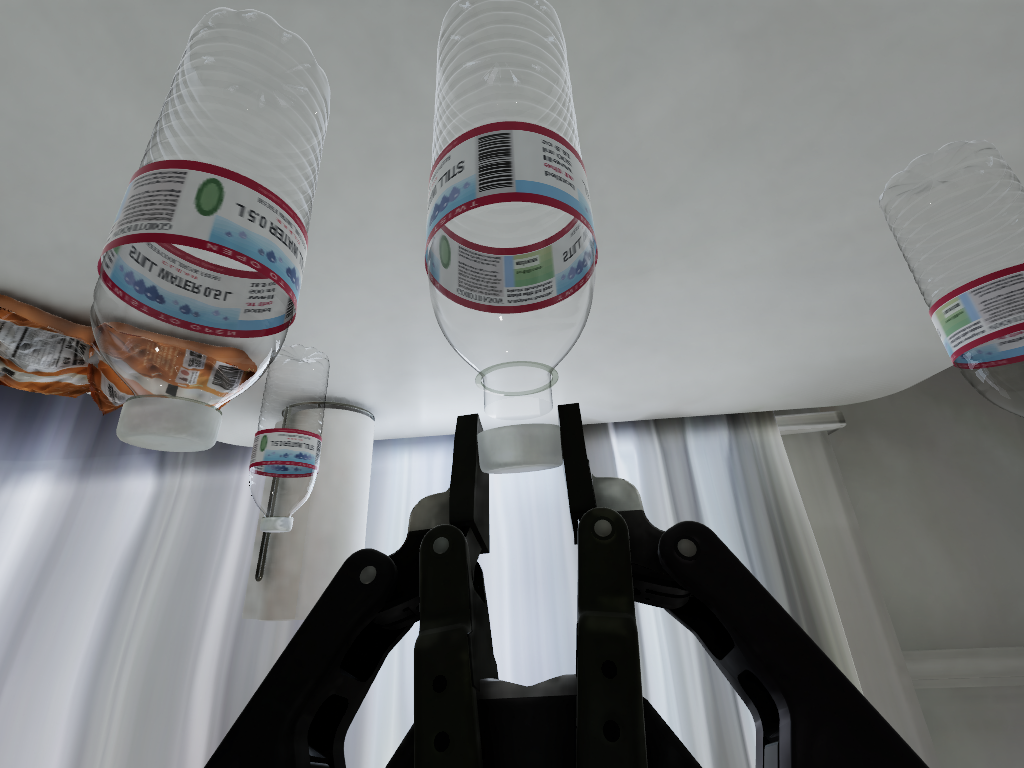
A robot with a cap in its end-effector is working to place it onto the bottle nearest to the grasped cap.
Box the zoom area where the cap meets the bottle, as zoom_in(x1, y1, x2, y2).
zoom_in(470, 370, 590, 490)
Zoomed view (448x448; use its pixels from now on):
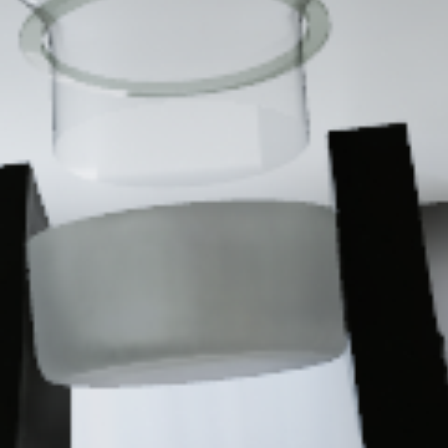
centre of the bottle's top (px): (181, 147)
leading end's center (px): (184, 233)
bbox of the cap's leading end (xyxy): [21, 198, 348, 263]
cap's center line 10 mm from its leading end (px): (195, 349)
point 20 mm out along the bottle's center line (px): (195, 376)
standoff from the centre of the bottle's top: 7 mm
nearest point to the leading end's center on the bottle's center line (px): (186, 225)
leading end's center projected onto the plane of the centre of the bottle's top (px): (180, 156)
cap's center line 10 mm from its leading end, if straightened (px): (191, 347)
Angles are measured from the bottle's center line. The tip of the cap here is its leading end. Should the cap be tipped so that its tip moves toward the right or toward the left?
Its tip should move toward the right.
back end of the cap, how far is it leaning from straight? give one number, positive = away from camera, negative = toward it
+6°
